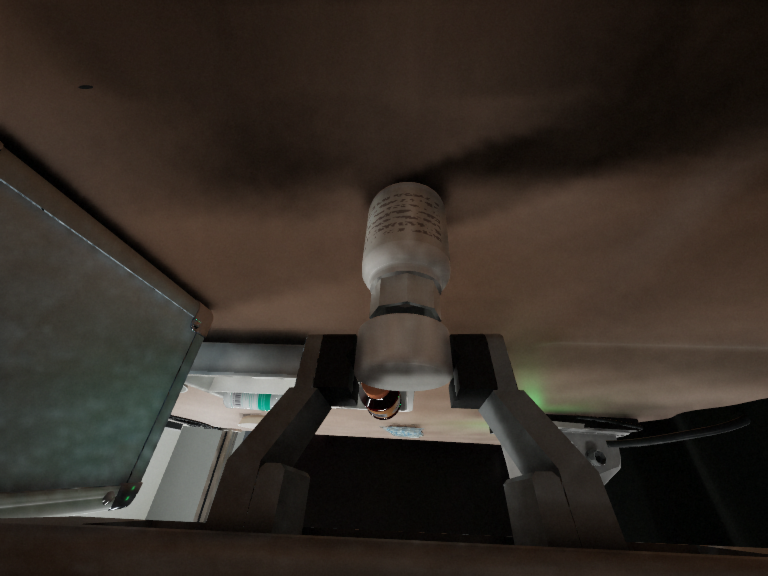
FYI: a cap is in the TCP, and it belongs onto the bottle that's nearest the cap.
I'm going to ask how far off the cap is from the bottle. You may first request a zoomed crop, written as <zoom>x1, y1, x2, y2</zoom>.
<zoom>320, 270, 450, 400</zoom>
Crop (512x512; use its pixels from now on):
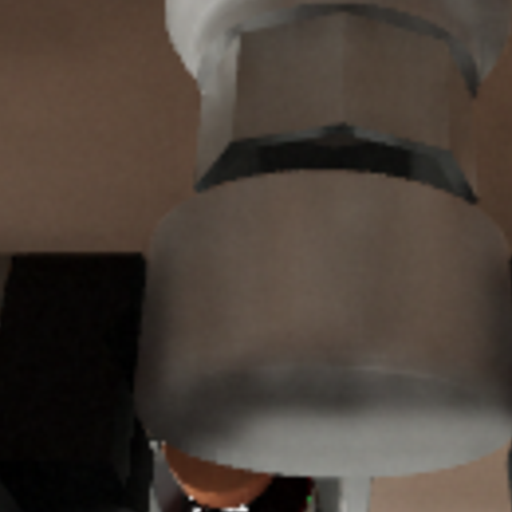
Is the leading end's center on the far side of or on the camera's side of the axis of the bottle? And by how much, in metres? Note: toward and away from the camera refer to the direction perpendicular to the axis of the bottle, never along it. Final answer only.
Far side, 0.0003 m
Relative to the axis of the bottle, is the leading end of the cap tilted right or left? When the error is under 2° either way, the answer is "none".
none
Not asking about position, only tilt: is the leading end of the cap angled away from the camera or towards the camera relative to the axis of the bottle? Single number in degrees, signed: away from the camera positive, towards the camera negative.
2
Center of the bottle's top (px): (334, 194)
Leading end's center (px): (327, 256)
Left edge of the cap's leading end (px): (151, 253)
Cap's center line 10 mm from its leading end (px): (326, 374)
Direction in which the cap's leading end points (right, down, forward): [0.05, -0.82, 0.57]
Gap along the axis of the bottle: 0.0056 m
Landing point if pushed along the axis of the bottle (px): (328, 196)
